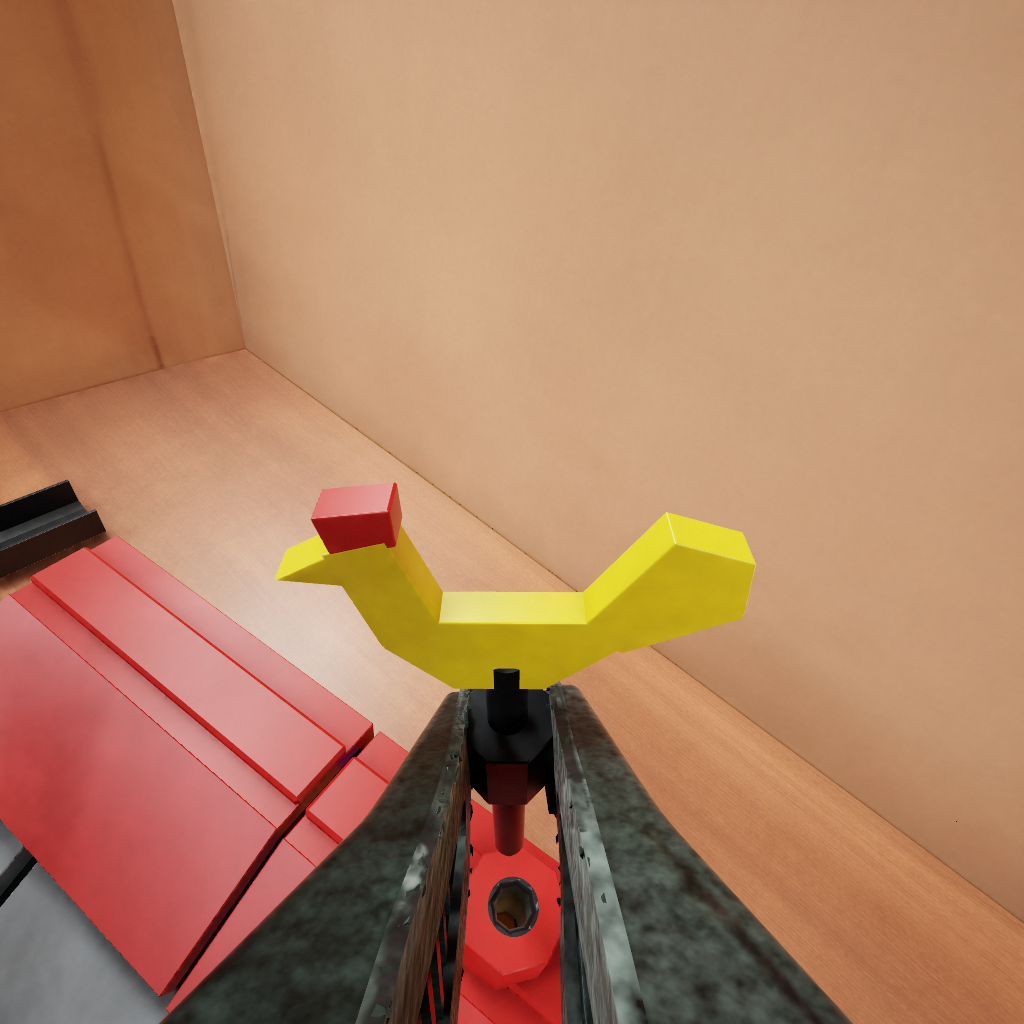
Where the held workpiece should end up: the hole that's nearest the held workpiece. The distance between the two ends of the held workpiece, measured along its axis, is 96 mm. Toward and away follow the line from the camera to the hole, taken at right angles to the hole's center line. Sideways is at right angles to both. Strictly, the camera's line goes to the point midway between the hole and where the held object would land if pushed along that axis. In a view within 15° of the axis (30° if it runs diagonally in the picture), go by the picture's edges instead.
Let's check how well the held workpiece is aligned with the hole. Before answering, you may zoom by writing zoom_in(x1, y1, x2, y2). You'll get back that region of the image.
zoom_in(390, 750, 620, 980)
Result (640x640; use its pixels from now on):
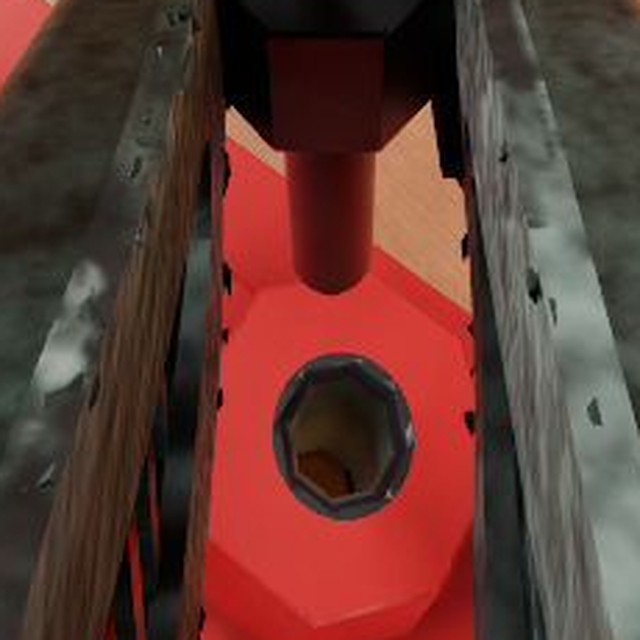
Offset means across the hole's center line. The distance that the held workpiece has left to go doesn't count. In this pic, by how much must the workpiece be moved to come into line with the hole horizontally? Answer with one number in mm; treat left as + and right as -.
-4.9 mm
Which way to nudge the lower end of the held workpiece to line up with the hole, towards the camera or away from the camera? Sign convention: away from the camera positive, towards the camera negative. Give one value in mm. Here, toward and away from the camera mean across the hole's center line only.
-5.5
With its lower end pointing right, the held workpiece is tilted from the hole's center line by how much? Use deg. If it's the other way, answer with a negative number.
+6.9
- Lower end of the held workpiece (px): (331, 278)
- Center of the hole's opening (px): (343, 433)
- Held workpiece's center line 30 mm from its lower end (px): (329, 104)
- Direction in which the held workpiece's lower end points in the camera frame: [0.00, 0.75, 0.66]
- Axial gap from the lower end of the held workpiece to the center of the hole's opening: 11.7 mm
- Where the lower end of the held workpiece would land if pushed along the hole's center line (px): (314, 329)
